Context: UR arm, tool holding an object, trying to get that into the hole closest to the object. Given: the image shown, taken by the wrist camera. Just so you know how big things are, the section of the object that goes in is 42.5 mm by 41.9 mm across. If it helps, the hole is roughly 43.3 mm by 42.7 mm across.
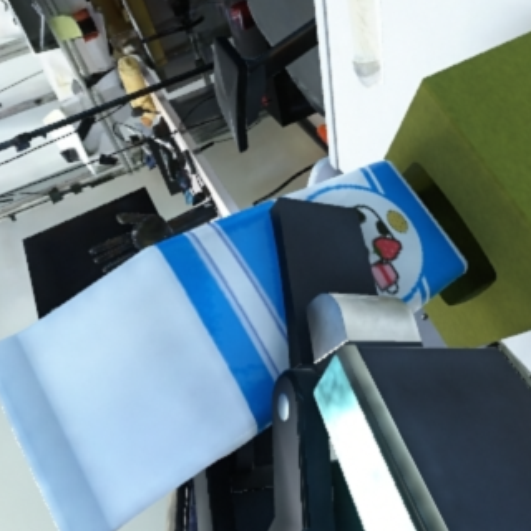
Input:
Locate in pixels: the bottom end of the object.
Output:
(392, 240)
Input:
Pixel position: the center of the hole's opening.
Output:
(433, 238)
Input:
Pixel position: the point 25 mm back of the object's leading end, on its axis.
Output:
(339, 270)
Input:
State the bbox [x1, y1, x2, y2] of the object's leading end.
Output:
[327, 155, 474, 317]
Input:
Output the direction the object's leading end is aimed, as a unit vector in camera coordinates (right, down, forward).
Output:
[0.69, -0.29, 0.66]
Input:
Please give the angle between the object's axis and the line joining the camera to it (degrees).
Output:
42.3
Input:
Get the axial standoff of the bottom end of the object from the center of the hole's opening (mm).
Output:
13
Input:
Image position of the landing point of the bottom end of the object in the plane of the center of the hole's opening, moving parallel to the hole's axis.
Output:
(424, 223)
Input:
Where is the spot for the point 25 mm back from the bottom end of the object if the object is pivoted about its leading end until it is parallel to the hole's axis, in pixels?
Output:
(323, 277)
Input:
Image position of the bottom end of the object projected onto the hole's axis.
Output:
(400, 256)
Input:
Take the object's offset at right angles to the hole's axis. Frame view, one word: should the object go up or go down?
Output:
down
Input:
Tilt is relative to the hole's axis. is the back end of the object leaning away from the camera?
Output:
no
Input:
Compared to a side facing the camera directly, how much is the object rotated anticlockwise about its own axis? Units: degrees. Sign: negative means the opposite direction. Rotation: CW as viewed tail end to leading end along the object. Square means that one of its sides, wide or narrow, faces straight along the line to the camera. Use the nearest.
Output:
8.0
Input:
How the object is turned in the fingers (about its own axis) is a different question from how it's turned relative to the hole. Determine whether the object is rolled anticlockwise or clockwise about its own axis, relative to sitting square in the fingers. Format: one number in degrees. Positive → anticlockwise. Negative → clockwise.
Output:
-0.7
